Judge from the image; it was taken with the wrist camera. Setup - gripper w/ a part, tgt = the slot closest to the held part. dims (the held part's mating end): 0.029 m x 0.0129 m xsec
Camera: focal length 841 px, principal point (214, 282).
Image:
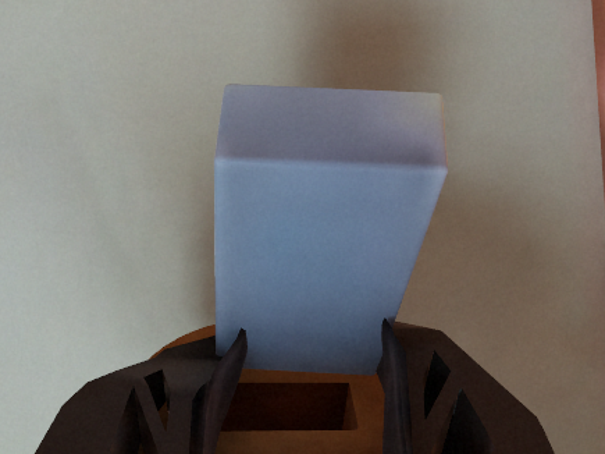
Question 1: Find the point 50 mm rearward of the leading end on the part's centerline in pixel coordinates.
(325, 161)

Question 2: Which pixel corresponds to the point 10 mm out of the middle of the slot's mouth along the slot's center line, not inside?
(280, 364)

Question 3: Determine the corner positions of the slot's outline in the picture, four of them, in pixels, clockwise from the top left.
(197, 382), (349, 382), (361, 431), (198, 431)

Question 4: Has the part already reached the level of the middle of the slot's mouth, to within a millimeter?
No

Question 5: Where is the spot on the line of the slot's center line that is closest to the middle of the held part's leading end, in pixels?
(281, 353)

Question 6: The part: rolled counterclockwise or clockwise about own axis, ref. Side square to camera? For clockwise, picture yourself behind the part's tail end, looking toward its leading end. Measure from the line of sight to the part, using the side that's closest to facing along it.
Counterclockwise

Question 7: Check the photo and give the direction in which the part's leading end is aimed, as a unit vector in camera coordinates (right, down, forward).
[0.01, 0.55, 0.84]

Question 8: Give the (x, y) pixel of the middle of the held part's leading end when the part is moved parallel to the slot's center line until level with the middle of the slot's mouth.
(291, 397)

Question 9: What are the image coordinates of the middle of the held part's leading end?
(296, 345)

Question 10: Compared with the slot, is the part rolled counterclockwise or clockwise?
Clockwise

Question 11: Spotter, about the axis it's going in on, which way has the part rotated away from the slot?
Clockwise

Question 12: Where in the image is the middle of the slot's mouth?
(276, 406)

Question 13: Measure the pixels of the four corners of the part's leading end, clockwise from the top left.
(220, 311), (375, 321), (377, 380), (215, 370)

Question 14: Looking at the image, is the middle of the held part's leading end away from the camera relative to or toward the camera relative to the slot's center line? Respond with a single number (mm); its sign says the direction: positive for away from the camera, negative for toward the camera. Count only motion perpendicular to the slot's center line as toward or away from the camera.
+3

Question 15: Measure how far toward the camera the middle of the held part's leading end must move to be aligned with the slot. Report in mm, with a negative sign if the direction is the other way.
+3

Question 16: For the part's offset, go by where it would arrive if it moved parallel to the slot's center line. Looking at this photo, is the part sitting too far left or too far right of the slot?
It's sitting too far right.

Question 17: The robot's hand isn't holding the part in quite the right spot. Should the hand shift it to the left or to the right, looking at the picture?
It should shift it to the left.

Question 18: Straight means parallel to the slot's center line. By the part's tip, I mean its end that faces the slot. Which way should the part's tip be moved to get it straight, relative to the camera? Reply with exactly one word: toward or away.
toward
